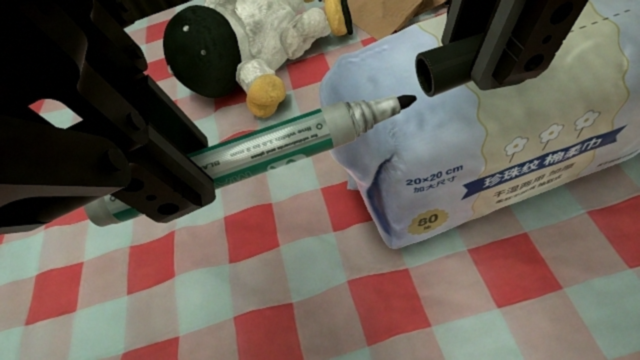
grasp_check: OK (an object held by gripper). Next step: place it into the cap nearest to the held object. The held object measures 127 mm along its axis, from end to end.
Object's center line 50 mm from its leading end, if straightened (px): (290, 142)
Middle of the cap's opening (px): (424, 75)
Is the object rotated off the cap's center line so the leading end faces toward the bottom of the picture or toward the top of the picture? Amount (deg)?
Down, 0.6°
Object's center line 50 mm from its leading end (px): (290, 141)
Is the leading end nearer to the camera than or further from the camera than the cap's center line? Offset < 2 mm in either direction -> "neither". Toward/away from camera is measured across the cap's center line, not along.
Further
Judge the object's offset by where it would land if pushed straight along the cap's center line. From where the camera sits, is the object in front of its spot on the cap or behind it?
behind
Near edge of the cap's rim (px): (430, 73)
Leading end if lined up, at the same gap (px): (413, 79)
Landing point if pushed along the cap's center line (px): (426, 93)
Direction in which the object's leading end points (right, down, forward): [0.94, -0.33, 0.01]
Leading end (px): (416, 97)
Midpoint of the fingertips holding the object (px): (178, 170)
